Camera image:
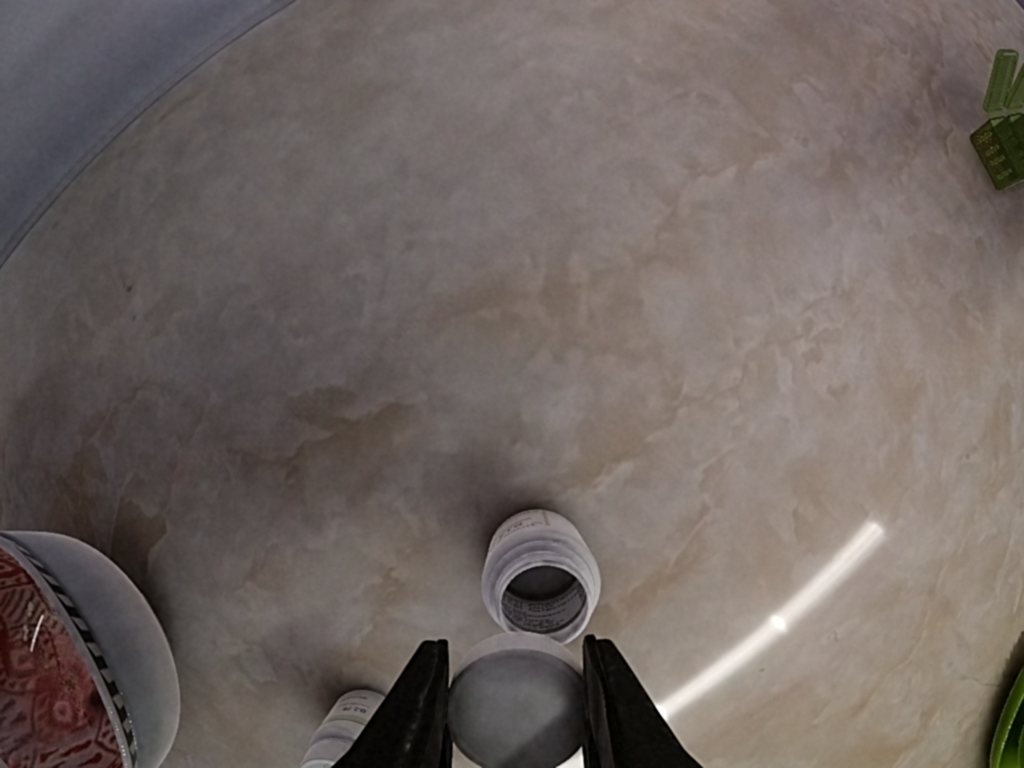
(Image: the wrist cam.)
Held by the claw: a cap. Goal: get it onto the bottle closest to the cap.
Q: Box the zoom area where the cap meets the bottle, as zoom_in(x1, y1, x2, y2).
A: zoom_in(360, 428, 700, 768)
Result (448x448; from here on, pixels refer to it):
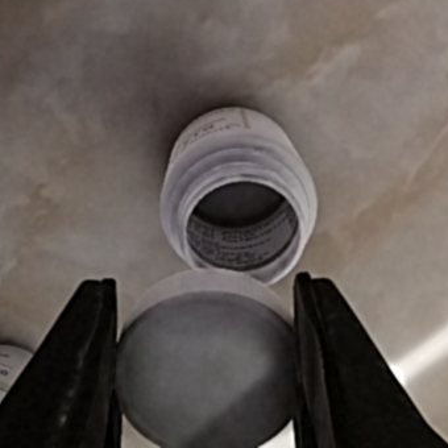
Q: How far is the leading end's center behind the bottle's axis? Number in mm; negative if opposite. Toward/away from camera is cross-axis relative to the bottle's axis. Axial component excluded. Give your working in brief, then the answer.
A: Leading end at (209, 349), bottle at (243, 235)
Gap along the axis ≈ 24.8 mm
Pushed straight on, it lands at (209, 290)
Its miss has a component of 53.1 px away from the viewer
Scale that way ≈ 4.68 px/mm
Offset = 53.1 / 4.68 = 11.3 mm
Answer: 11.3
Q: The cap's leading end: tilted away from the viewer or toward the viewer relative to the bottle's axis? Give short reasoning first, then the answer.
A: If it were straight, the cap would be seen about 29° from end-on
It's seen about 22° from end-on
Its rear end leans 29 - 22 = 7° toward the viewer, so its leading end points away from the viewer
Answer: Away
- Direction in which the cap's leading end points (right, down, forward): [0.02, 0.22, 0.98]
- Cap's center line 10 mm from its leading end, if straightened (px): (209, 380)
